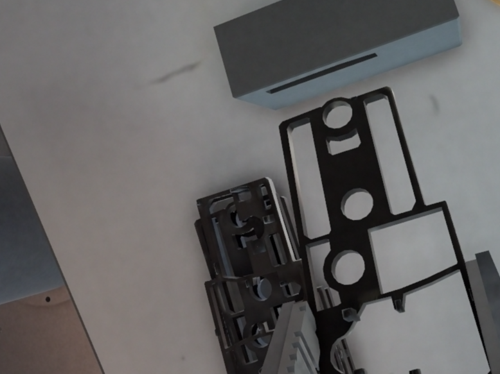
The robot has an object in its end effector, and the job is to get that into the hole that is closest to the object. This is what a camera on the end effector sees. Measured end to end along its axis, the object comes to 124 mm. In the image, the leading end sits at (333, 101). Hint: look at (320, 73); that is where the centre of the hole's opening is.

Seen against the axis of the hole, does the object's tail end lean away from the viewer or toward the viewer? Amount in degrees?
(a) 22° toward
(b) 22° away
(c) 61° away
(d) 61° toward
a

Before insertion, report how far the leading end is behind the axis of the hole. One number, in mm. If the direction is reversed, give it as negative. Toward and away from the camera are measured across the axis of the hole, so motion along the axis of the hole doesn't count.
-19

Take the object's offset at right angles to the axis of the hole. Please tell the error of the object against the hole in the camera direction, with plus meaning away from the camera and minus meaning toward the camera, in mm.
-19 mm

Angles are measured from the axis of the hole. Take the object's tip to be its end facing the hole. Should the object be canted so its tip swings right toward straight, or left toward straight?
Left
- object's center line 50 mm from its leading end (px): (366, 248)
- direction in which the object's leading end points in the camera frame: [-0.18, -0.85, 0.49]
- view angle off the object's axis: 58°
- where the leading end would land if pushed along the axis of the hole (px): (320, 59)
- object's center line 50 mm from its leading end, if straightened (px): (378, 252)
